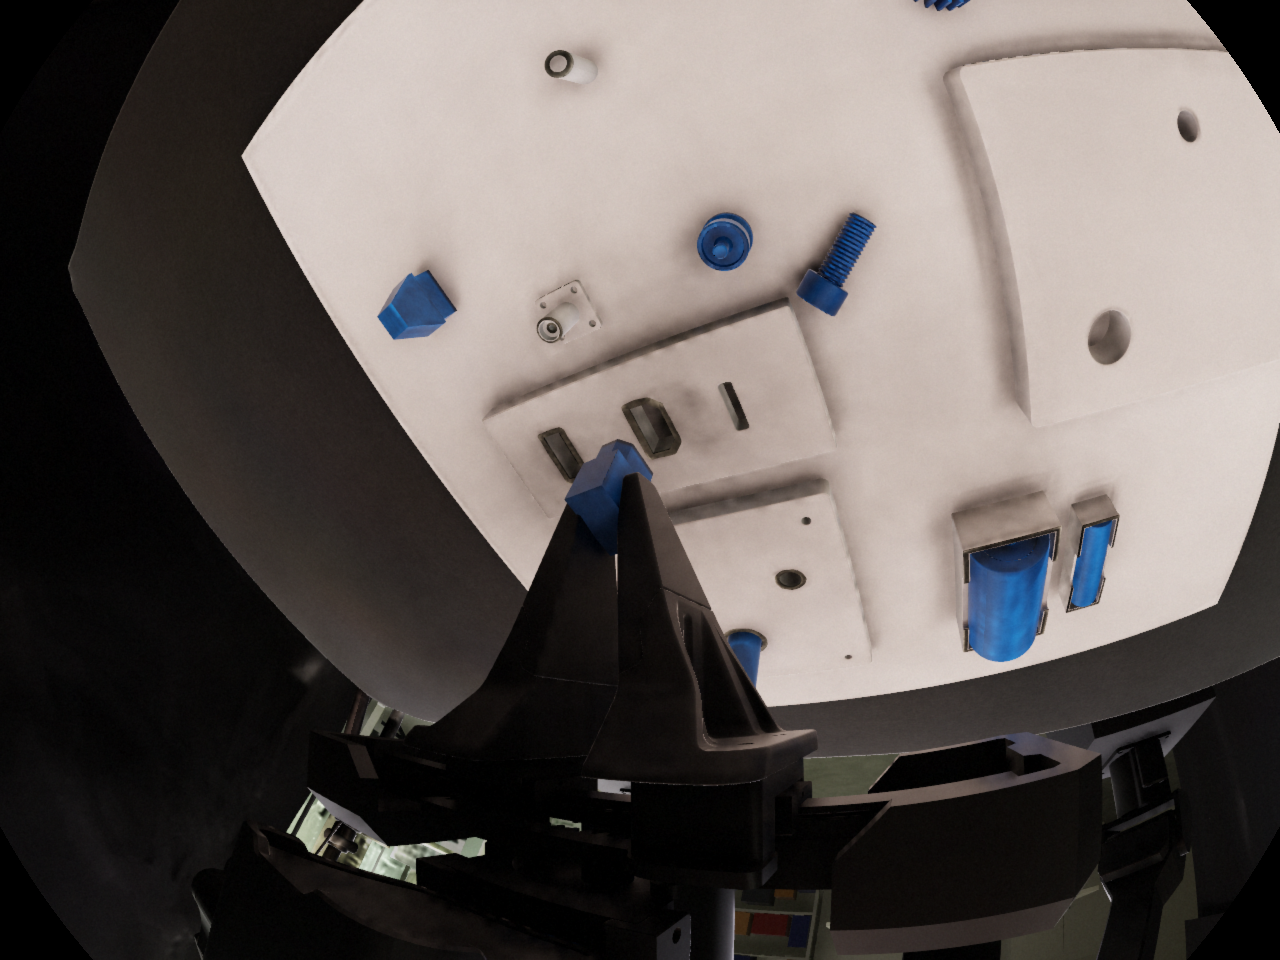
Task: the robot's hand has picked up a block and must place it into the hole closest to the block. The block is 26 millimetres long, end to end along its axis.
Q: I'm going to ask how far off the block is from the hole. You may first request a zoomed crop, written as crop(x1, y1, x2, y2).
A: crop(520, 330, 720, 530)
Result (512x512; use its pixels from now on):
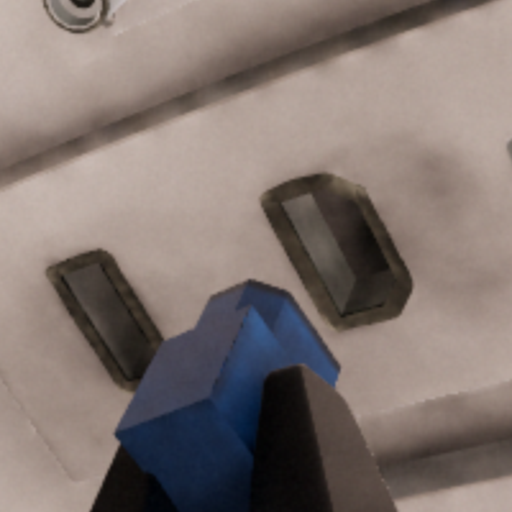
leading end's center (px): [283, 342]
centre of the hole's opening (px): [343, 251]
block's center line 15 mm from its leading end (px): [248, 426]
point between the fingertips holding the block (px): [240, 403]
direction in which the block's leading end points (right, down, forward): [0.23, -0.60, 0.76]
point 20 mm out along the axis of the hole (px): [305, 341]
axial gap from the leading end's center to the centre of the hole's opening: 2.39 cm
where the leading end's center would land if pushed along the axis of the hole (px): [332, 234]
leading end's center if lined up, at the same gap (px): [296, 361]
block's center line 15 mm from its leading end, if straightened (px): [246, 425]
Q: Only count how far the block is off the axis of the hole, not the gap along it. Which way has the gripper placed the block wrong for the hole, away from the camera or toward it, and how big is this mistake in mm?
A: Toward the camera, 1.8 mm.
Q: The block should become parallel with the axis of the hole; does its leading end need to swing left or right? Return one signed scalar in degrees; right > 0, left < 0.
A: 1
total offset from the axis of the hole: 0.28 cm
